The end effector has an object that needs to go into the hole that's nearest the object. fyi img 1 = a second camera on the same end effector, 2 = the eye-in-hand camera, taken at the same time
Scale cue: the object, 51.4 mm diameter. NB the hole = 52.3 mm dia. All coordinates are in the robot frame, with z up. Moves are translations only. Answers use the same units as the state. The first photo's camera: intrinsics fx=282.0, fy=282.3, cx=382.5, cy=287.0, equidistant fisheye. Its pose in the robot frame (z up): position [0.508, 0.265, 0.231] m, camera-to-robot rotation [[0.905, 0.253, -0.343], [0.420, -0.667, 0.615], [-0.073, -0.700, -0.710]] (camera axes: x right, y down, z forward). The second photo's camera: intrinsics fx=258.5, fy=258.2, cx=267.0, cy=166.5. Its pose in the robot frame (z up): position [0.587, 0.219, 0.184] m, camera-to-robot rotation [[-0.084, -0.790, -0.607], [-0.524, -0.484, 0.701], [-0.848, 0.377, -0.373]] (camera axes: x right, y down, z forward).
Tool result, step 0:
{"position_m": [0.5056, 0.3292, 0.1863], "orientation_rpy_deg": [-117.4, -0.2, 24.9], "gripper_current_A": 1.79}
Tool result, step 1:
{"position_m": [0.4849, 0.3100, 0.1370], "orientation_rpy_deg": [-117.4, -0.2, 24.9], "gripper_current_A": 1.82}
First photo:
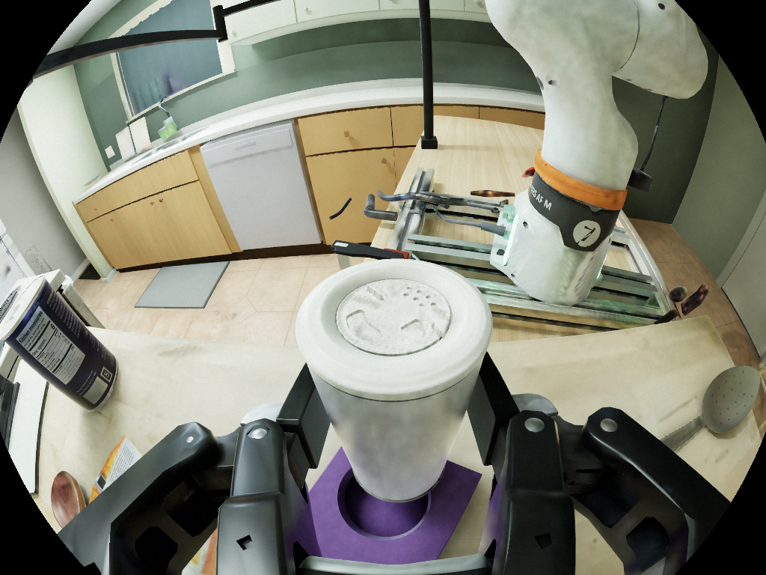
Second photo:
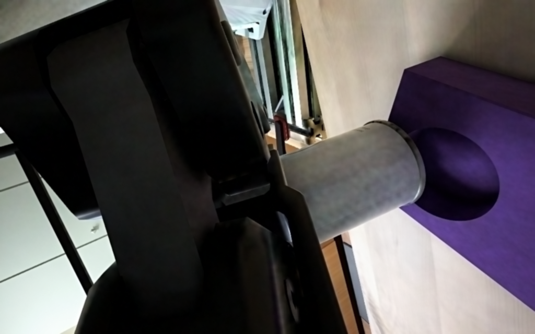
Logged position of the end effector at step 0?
[0.5056, 0.3292, 0.1863]
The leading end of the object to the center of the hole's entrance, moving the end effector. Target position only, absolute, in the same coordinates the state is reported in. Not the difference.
[0.4861, 0.2866, 0.1276]
